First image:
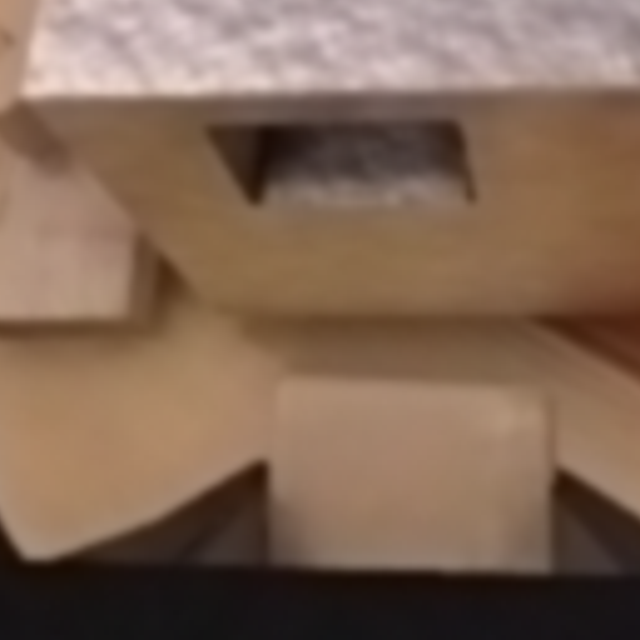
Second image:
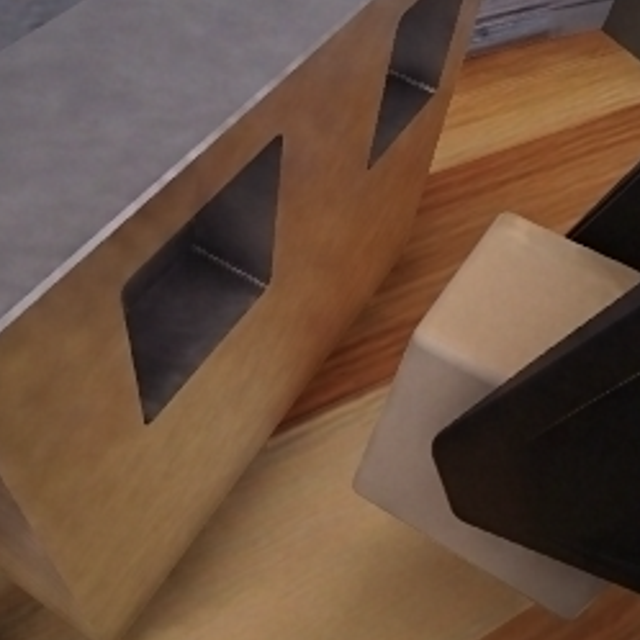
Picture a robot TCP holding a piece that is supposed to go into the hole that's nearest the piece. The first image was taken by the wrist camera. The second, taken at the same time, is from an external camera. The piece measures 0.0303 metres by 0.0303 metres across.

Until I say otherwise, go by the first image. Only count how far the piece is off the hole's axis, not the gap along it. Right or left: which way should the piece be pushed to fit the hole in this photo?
It should be pushed to the left.

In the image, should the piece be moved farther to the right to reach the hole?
No
